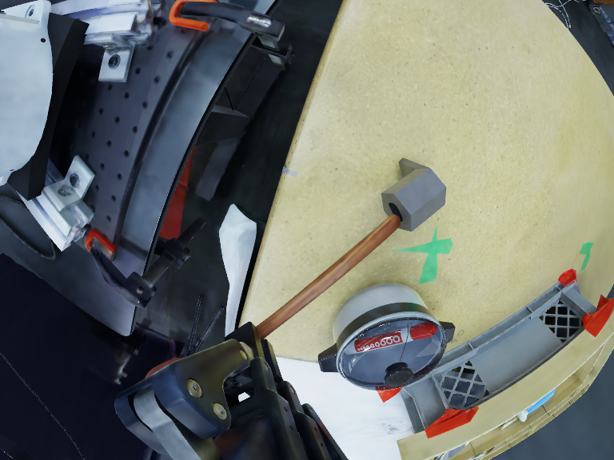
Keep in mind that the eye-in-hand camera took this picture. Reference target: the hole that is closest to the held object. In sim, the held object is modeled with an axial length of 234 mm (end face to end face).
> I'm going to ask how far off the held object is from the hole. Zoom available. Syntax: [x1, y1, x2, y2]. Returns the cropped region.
[330, 190, 430, 290]
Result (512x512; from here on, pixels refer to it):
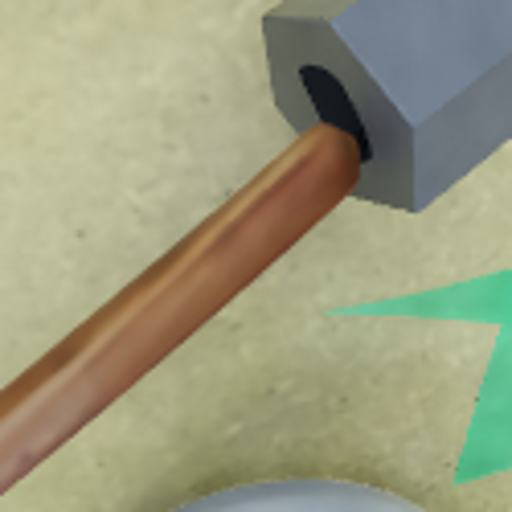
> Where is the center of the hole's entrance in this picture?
(337, 114)
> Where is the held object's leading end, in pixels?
(352, 141)
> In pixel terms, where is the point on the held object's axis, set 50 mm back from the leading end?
(114, 351)
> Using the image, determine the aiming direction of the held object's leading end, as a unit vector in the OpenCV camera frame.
[0.77, -0.58, 0.27]
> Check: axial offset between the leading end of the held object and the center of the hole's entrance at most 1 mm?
yes
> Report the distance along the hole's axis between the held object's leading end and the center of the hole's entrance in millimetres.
0.6 mm
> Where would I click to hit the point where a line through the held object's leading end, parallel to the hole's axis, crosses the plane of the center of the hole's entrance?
(354, 139)
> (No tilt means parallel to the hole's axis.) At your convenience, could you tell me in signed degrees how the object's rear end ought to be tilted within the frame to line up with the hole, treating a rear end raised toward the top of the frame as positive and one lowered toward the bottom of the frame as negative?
+4°
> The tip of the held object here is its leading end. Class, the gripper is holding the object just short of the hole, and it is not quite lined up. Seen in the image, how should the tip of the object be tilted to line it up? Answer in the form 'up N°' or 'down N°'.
down 4°
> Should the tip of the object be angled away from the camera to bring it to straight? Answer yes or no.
no
